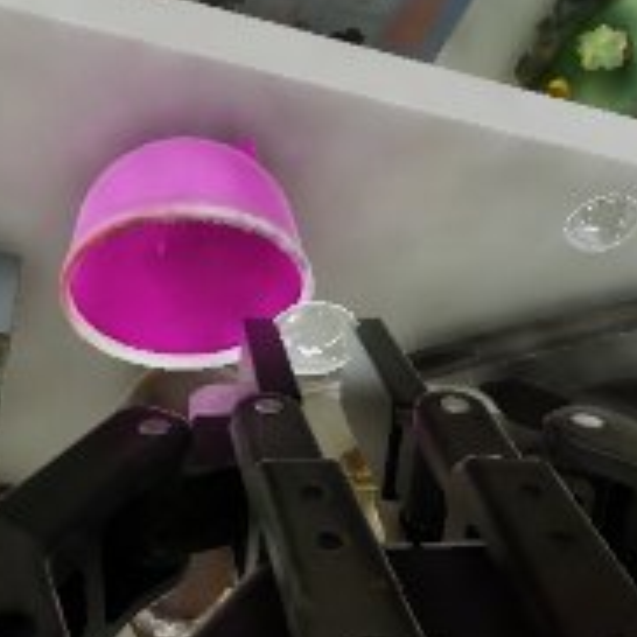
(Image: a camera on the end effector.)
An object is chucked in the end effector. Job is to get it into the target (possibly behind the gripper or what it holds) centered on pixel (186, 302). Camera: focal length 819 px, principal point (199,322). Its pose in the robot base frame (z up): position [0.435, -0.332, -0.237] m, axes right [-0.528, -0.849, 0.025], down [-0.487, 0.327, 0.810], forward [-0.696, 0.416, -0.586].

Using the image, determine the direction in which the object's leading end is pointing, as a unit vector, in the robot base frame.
[-0.10, 0.06, -0.99]
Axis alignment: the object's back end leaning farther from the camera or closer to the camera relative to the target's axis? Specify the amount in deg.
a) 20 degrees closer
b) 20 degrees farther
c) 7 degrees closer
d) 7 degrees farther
c
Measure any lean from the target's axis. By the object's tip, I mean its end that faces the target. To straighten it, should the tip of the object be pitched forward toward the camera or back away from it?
The tip should be pitched forward toward the camera.
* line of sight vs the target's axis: 53 degrees
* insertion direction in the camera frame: [-0.02, -0.81, 0.59]
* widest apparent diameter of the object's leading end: 89 px
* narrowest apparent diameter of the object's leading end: 58 px
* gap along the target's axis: 14.8 mm
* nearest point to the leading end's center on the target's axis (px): (188,356)
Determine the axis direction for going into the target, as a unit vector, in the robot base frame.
[0.00, 0.00, -1.00]
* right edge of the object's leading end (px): (355,324)
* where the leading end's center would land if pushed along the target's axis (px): (304,273)
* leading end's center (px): (311,328)
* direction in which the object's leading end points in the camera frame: [-0.03, -0.73, 0.68]
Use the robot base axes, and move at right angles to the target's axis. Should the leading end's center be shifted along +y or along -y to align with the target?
+y
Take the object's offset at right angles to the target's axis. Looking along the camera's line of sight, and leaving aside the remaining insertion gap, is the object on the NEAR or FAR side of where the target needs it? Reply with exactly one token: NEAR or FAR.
NEAR
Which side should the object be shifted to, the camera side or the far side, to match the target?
The far side, 7.3 mm.
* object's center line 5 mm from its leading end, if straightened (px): (313,347)
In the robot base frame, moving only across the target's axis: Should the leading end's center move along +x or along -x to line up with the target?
+x
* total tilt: 7 degrees
